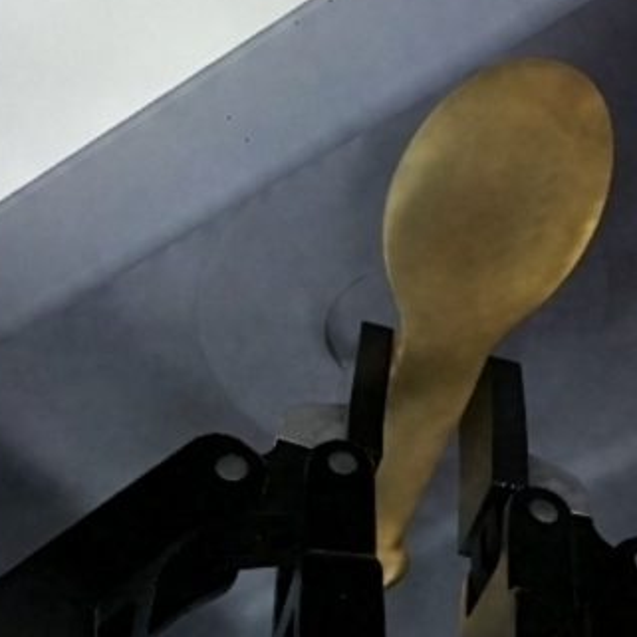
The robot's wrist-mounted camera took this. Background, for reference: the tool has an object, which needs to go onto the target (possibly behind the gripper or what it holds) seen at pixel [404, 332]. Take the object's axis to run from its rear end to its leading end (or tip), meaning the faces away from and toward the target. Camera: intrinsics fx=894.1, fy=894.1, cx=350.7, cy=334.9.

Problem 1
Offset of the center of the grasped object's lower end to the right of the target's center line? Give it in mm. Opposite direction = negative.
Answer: 0.2
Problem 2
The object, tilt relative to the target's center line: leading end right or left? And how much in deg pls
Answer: Left, 6 degrees
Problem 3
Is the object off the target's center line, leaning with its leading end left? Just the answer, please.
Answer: Yes
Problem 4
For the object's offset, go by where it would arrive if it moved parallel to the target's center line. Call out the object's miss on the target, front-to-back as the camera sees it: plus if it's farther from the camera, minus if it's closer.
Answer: +4.5 mm
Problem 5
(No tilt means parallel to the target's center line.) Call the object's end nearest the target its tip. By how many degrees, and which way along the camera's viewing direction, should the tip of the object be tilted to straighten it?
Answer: 7° away from the camera
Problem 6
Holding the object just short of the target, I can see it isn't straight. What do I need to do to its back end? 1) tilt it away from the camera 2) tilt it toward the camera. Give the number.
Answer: 2
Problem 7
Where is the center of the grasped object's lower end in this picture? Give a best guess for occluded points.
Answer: (412, 382)
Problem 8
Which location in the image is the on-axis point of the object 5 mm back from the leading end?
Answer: (416, 399)
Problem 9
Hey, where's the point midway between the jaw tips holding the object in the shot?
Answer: (425, 374)
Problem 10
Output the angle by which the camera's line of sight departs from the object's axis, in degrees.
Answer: 50 degrees
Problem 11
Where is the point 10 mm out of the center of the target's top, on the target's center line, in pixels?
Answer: (408, 360)
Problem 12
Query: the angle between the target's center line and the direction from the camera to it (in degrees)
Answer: 39 degrees
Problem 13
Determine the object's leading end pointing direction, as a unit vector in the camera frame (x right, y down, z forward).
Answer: [-0.16, -0.70, 0.70]
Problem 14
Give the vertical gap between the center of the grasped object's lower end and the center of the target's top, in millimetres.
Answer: 12.6 mm
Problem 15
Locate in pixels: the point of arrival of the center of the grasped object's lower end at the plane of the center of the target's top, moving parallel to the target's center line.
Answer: (407, 346)
